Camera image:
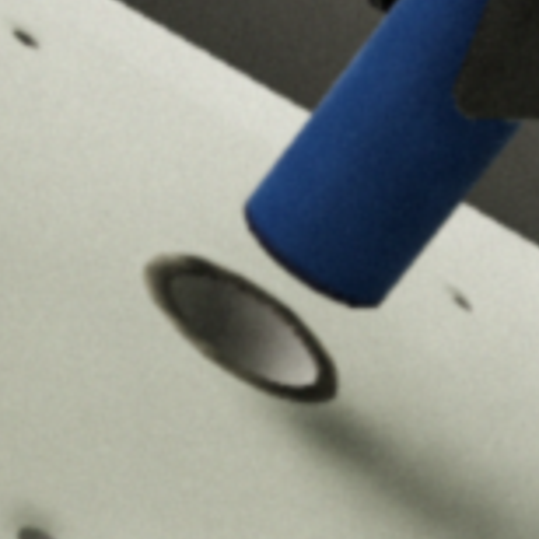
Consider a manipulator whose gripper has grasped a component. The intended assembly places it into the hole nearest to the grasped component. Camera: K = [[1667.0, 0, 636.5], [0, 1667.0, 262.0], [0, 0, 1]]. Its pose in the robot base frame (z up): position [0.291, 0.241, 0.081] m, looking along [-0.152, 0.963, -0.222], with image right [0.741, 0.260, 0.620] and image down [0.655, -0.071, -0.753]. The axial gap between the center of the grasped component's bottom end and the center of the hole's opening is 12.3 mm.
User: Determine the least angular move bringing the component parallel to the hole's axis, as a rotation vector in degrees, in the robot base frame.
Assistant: [0, 0, 0]
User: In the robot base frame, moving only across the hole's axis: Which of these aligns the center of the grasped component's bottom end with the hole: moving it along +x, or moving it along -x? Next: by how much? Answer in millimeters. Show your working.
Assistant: Move right ≈ -0.8 mm, along [0.95, 0.31, 0.00]
Move to the far side ≈ 6.7 mm, along [-0.31, 0.95, 0.00]
x: -0.8 × 0.95 + 6.7 × -0.31 = -2.8 mm
Final answer: -x, 2.8 mm
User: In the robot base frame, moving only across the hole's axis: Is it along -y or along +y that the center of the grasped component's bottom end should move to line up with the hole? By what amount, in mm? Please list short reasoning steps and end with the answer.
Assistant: Move right ≈ -0.8 mm, along [0.95, 0.31, 0.00]
Move to the far side ≈ 6.7 mm, along [-0.31, 0.95, 0.00]
y: -0.8 × 0.31 + 6.7 × 0.95 = 6.1 mm
Final answer: +y, 6.1 mm
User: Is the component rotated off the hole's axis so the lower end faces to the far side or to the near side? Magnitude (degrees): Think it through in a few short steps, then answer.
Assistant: If it were straight, the component would be seen about 70° from end-on
It's seen about 70° from end-on
Its tail end leans 70 - 70 = 0°
Final answer: 0°
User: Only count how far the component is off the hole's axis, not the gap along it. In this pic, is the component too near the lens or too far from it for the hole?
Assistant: Too near
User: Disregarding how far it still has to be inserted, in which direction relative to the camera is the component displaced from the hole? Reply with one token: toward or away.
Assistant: toward
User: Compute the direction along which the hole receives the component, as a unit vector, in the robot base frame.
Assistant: [0.00, 0.00, -1.00]
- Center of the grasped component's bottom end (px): (311, 256)
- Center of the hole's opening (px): (246, 326)
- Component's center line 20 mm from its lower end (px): (439, 91)
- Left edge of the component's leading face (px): (242, 205)
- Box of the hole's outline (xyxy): [170, 269, 319, 385]
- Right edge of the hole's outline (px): (318, 378)
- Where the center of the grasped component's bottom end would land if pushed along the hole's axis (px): (237, 353)
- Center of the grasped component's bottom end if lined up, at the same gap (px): (318, 232)
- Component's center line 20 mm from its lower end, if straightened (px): (438, 90)
